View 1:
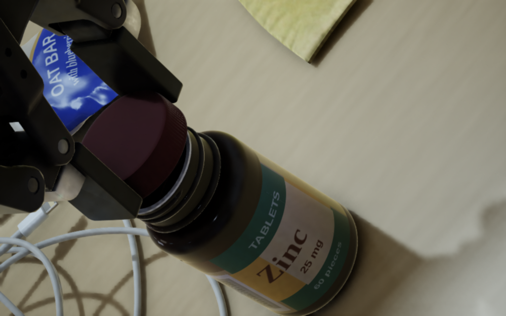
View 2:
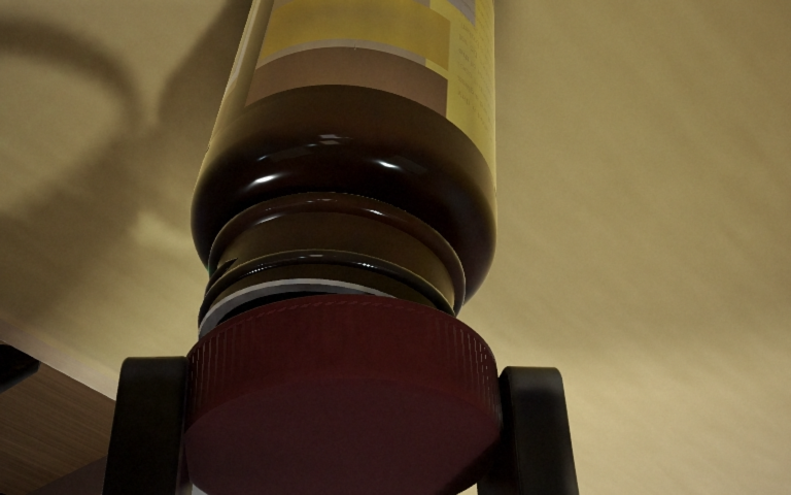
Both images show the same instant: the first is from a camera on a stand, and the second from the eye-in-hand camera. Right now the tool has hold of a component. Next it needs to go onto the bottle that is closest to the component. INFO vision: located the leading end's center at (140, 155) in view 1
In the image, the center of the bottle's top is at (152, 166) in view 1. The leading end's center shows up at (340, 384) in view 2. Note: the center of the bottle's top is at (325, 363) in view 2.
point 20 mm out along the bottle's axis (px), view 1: (111, 141)
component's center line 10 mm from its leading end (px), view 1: (121, 139)
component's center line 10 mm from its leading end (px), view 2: (341, 455)
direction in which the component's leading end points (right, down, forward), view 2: [-0.06, -0.78, 0.62]
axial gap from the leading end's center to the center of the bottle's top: 4.3 mm
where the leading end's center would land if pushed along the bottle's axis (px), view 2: (343, 357)
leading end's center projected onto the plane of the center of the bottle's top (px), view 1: (149, 160)

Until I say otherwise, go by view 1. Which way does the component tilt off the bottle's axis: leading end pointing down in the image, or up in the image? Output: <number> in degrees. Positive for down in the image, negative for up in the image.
+7

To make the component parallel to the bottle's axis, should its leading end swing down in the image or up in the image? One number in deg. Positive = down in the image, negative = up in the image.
-7

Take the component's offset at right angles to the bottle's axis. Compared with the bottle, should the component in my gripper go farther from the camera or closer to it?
It should go closer to the camera.

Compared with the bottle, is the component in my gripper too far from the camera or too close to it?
It's too far from the camera.

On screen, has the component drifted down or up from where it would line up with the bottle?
Up

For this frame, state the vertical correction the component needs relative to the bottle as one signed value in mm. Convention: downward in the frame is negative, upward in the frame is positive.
-1.1 mm
